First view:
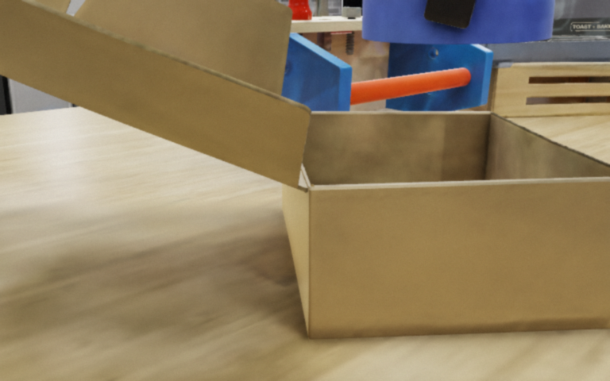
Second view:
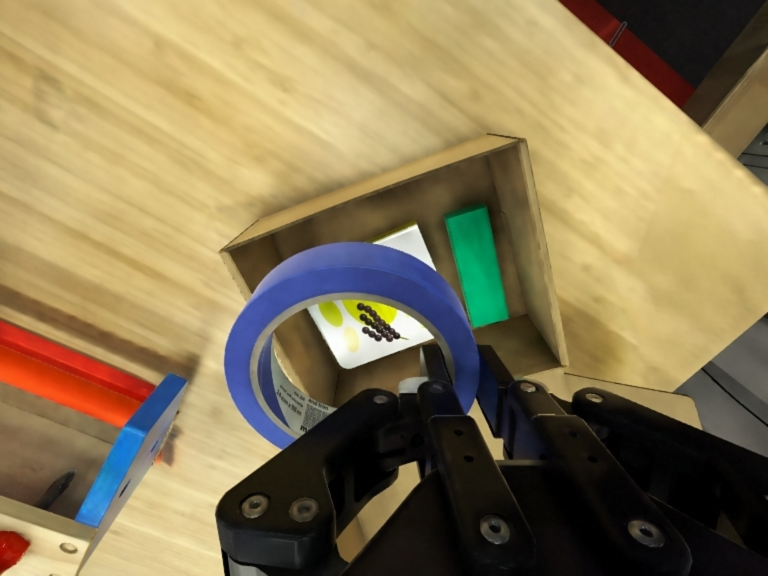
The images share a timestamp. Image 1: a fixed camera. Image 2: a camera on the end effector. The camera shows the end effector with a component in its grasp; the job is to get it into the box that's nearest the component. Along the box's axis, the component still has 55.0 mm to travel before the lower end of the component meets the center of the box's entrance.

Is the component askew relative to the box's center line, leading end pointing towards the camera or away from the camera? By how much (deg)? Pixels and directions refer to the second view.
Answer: towards, 2 degrees

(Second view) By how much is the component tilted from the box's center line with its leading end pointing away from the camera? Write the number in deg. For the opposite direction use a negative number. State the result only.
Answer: -2

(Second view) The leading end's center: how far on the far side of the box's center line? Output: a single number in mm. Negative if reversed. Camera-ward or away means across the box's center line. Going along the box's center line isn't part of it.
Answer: -13.6

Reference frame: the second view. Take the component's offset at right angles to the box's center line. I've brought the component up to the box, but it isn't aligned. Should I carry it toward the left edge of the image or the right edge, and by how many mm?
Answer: The right edge, 26.6 mm

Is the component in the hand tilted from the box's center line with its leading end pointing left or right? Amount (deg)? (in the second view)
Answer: 0 degrees

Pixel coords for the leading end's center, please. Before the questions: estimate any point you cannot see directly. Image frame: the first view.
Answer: [454, 36]

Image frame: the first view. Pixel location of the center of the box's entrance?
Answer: [418, 141]

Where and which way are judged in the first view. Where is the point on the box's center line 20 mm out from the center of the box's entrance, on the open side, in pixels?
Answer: [421, 105]

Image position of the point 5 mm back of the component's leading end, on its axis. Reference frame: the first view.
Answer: [454, 27]

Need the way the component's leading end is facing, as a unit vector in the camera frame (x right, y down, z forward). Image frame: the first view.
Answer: [0.02, 0.95, 0.30]

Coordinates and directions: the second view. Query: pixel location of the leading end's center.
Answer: [356, 347]

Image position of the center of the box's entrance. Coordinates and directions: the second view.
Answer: [407, 316]

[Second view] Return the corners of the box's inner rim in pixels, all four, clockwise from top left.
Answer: [225, 249], [515, 141], [564, 373], [331, 438]

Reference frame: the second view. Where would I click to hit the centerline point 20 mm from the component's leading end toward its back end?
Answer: [353, 375]

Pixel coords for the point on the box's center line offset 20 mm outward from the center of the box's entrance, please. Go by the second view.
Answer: [409, 333]

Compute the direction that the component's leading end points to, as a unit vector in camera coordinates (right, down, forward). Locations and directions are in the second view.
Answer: [0.00, -0.45, 0.89]

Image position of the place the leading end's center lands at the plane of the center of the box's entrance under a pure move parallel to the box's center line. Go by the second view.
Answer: [362, 296]

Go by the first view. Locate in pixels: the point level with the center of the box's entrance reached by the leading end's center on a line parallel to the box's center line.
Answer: [445, 132]
